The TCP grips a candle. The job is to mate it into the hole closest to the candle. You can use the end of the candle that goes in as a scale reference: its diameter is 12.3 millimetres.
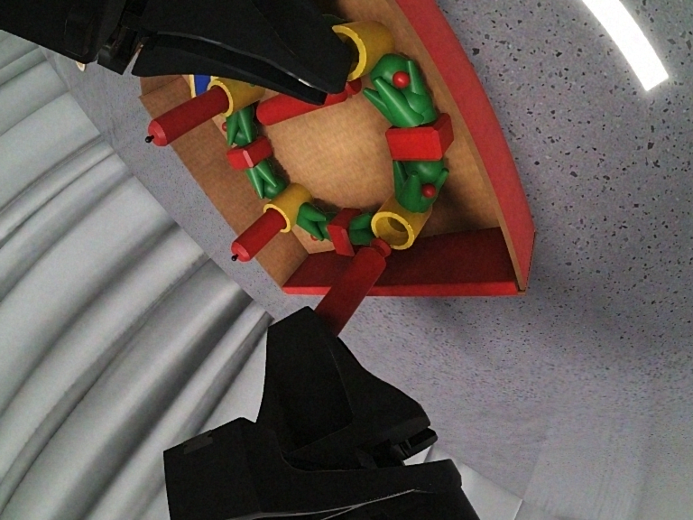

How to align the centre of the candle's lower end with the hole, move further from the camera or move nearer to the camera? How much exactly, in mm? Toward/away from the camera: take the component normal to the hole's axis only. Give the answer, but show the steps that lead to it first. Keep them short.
Leading end at [382, 245], hole at [391, 231]
Gap along the axis ≈ 1.2 mm
Pushed straight in, it lands at [383, 243]
Its miss has a component of 14.8 px further from the camera
Scale that way ≈ 1.26 px/mm
Offset = 14.8 / 1.26 = 11.7 mm
=> Nearer, 11.7 mm

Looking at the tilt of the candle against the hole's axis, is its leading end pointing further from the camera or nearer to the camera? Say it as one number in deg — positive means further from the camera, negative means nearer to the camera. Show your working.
If it were straight, the candle would be seen about 51° from end-on
It's seen about 58° from end-on
Its back end leans 58 - 51 = 7° further from the camera, so its leading end points nearer to the camera
=> -7

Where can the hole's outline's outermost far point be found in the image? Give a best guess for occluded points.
[384, 241]

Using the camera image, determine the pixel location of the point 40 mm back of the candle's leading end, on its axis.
[340, 303]

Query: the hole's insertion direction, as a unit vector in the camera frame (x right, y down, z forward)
[0.52, -0.66, 0.54]

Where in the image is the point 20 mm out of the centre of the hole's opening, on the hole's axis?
[373, 257]

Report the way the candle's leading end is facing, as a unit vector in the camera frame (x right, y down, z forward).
[0.55, -0.71, 0.43]

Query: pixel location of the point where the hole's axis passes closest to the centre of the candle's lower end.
[390, 233]

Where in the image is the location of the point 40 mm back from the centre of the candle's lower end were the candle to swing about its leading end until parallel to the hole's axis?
[342, 300]
